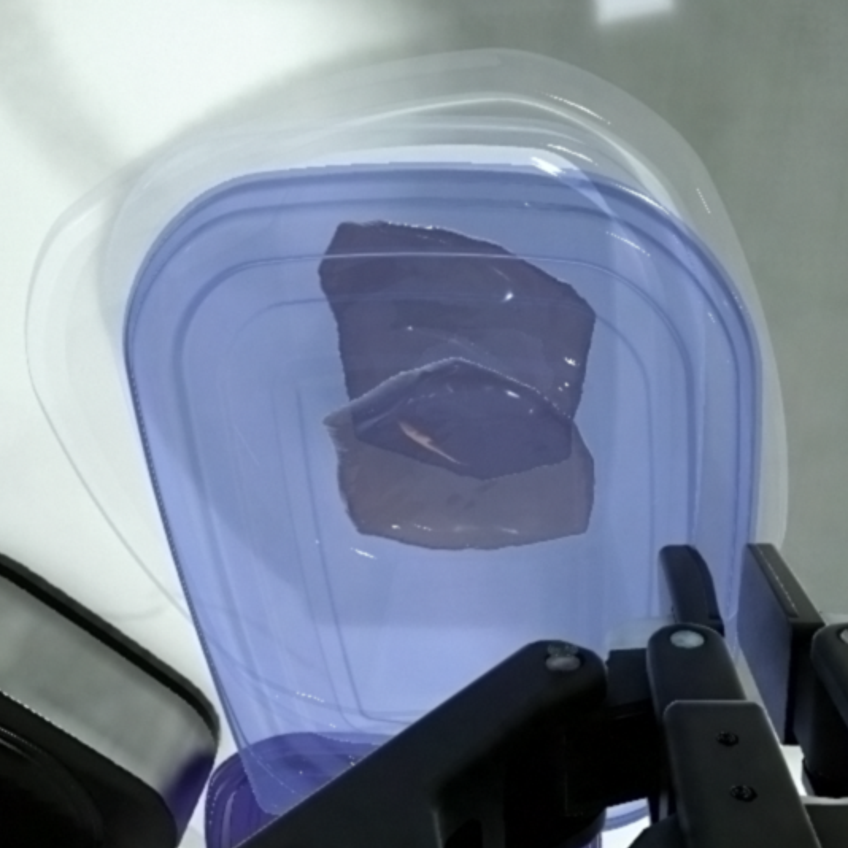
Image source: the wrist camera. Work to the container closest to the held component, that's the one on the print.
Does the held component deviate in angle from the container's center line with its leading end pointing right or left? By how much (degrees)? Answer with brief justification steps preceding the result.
Leading end at (453, 570)
10 mm back along its center line: (444, 601)
If it were straight, that would be at (447, 602)
The difference has a component of 3.2 px left
At about 5.0 px/mm, that's 3.2 / 5.0 = 0.6 mm
Its rear end leans asin(0.6 / 10) = 3° that way, so its leading end points right
Answer: Right, 3°
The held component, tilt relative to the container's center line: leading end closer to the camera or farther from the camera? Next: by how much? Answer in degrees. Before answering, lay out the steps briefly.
Leading end at (453, 570)
10 mm back along its center line: (444, 601)
If it were straight, that would be at (447, 602)
The difference has a component of 0.8 px closer to the camera
At about 3.74 px/mm, that's 0.8 / 3.74 = 0.2 mm
Its rear end leans asin(0.2 / 10) = 1° that way, so its leading end points farther from the camera
Answer: Farther, 1°
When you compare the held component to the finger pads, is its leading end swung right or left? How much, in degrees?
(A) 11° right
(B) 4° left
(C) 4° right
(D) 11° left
C
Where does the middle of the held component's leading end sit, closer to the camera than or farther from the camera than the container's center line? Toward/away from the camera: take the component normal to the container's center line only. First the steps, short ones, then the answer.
Leading end at (453, 570), container at (423, 511)
Gap along the axis ≈ 8.4 mm
Pushed straight on, it lands at (458, 546)
Its miss has a component of 26.0 px farther from the camera
Scale that way ≈ 3.67 px/mm
Offset = 26.0 / 3.67 = 7.1 mm
Answer: Farther
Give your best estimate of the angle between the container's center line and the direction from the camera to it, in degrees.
37°
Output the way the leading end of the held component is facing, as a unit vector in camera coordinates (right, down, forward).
[0.08, -0.51, 0.86]
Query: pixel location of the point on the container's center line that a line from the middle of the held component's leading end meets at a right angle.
(417, 535)
